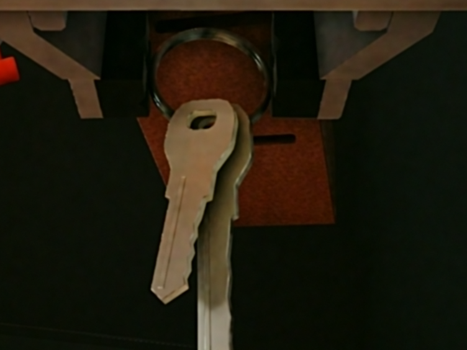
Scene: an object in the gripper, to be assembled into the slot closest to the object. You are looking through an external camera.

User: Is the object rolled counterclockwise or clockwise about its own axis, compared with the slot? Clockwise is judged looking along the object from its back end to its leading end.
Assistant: Clockwise
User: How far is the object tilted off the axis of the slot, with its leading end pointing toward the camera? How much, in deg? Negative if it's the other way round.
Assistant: 10
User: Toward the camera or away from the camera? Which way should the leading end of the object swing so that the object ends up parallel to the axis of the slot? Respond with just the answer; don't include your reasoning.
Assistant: Away
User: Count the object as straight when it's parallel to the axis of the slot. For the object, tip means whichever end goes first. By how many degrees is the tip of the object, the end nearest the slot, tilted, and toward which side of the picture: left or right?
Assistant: 4° to the left
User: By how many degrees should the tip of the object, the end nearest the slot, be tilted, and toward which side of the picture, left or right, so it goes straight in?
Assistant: 4° to the right
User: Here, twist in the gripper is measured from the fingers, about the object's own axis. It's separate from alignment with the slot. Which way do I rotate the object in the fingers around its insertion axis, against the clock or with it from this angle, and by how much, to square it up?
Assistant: Against the clock, 8°
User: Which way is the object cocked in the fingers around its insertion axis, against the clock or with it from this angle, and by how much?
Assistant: With the clock, 8°
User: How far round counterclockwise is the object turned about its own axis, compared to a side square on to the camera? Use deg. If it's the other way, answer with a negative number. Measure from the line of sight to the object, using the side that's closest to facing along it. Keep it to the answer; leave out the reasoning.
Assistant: -6
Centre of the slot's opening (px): [212, 22]
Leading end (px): [213, 30]
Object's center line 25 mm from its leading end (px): [207, 127]
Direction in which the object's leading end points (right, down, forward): [0.06, -0.85, 0.52]
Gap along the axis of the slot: 2.7 mm
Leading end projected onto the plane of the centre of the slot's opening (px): [214, 22]
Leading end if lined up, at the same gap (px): [210, 30]
